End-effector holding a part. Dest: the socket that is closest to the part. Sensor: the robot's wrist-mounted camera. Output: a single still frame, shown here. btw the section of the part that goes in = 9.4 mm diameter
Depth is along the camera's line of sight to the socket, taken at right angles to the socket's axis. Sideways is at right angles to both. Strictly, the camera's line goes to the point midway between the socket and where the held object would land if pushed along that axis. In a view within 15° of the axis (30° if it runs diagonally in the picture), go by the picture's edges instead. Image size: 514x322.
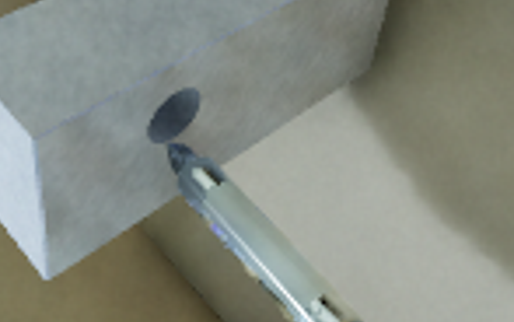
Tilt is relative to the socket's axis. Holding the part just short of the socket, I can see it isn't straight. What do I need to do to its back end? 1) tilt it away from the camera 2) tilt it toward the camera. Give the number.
1

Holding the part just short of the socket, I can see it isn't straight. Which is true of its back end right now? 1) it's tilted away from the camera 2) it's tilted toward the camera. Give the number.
2
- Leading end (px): [167, 144]
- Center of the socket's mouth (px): [174, 116]
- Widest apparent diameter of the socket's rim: 69 px
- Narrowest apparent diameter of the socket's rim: 34 px
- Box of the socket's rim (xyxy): [147, 87, 200, 143]
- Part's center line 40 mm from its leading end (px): [279, 268]
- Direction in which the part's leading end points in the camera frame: [-0.55, -0.43, 0.72]
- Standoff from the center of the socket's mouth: 2.6 mm
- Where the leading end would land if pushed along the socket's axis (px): [160, 136]
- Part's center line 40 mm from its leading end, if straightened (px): [300, 275]
